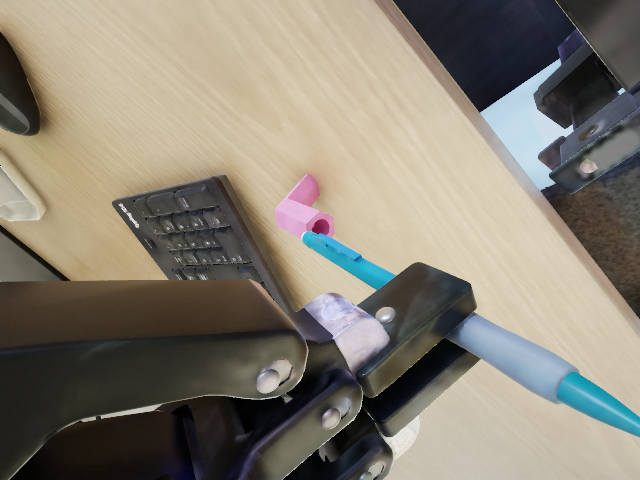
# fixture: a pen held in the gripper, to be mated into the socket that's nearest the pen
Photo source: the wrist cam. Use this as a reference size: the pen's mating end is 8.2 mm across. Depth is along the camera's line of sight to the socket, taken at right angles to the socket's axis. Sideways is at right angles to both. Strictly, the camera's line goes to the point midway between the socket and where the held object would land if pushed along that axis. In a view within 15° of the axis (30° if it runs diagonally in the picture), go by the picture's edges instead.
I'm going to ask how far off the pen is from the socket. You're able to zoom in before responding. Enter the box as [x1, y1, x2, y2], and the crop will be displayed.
[250, 180, 350, 280]
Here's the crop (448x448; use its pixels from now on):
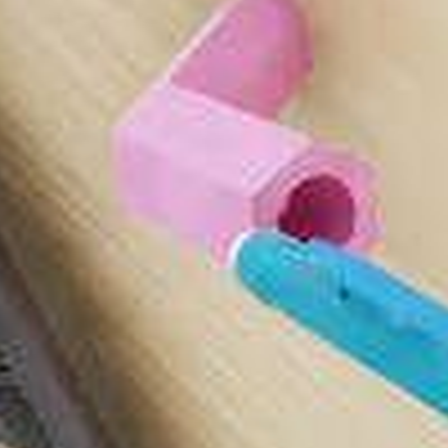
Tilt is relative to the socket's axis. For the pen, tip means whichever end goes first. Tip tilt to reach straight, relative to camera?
8° toward the camera.
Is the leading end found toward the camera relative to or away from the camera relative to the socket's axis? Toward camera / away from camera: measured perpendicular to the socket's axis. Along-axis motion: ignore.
toward
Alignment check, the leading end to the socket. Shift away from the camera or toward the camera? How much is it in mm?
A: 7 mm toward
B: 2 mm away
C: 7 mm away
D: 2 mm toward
C
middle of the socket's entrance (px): (317, 221)
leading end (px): (252, 255)
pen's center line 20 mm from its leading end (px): (325, 297)
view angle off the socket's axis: 37 deg
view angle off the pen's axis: 27 deg
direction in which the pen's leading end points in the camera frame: [-0.43, -0.23, 0.87]
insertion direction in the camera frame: [-0.54, -0.28, 0.80]
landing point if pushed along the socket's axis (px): (247, 252)
